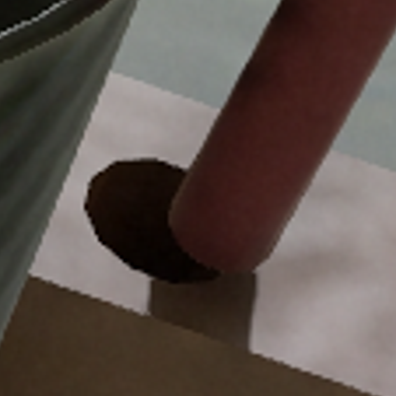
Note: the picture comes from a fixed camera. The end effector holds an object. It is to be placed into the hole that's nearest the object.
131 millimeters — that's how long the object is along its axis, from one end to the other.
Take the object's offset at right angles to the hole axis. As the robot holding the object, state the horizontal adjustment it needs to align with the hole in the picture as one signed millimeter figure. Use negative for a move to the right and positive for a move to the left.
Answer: +4.3 mm
